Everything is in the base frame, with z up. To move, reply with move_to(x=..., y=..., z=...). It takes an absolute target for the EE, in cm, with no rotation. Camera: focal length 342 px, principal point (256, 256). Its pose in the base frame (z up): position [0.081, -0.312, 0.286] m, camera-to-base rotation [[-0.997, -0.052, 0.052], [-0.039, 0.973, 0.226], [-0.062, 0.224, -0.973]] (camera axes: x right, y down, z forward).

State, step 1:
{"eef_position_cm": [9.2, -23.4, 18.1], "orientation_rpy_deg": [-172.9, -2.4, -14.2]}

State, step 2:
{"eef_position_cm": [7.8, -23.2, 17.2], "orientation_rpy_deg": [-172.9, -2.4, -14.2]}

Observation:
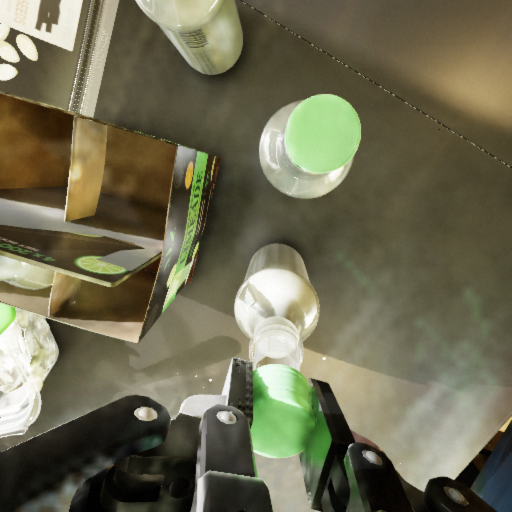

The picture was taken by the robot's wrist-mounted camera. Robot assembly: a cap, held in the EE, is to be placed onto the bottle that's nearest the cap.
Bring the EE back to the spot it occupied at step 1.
move_to(x=9.2, y=-23.4, z=18.1)
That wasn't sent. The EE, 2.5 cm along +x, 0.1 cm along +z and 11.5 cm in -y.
move_to(x=10.3, y=-34.7, z=17.3)
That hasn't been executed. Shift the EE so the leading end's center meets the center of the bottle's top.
move_to(x=7.8, y=-23.2, z=15.9)
